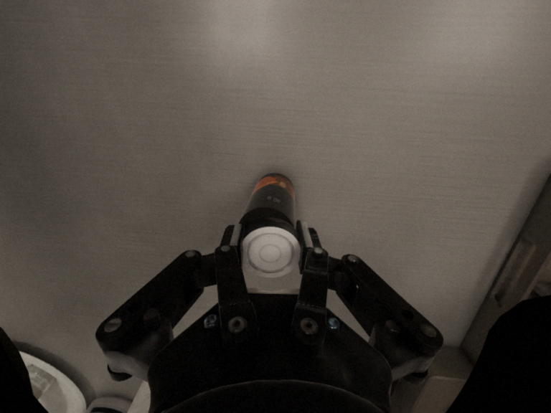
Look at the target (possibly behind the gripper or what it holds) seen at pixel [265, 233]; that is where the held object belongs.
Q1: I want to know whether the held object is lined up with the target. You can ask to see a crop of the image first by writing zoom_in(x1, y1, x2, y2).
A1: zoom_in(180, 170, 310, 300)
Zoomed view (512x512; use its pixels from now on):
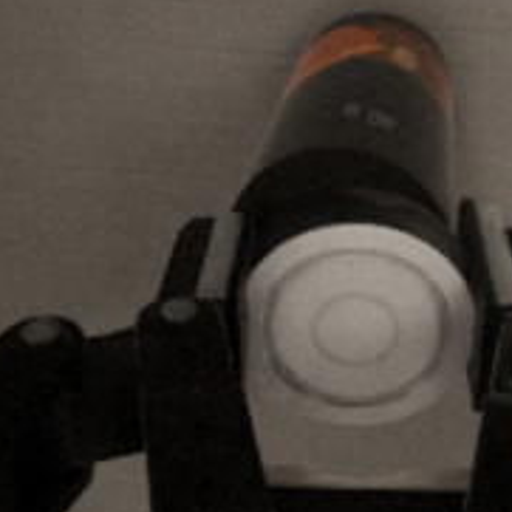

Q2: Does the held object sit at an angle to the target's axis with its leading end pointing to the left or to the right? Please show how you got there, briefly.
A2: Leading end at (357, 288)
10 mm back along its center line: (356, 321)
If it were straight, that would be at (351, 320)
The difference has a component of 4.7 px to the right
At about 5.91 px/mm, that's 4.7 / 5.91 = 0.8 mm
Its tail end leans asin(0.8 / 10) = 5° that way, so its leading end points to the left
=> Left

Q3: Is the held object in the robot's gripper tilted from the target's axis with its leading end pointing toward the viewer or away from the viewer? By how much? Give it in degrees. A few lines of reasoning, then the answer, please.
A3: If it were straight, the held object would be seen about 33° from end-on
It's seen about 34° from end-on
Its tail end leans 34 - 33 = 1° away from the viewer, so its leading end points toward the viewer
=> Toward, 1°

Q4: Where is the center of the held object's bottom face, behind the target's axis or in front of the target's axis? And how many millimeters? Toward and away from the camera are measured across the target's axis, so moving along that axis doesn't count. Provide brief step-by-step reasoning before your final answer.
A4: Leading end at (357, 288), target at (338, 251)
Gap along the axis ≈ 1.9 mm
Pushed straight on, it lands at (357, 282)
Its miss has a component of 27.2 px away from the viewer
Scale that way ≈ 4.79 px/mm
Offset = 27.2 / 4.79 = 5.7 mm
=> Behind, 5.7 mm

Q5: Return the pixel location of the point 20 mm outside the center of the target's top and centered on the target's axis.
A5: (324, 314)

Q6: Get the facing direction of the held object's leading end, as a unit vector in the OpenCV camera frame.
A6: [0.00, -0.43, 0.90]

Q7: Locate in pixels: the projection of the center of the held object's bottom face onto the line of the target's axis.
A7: (337, 256)
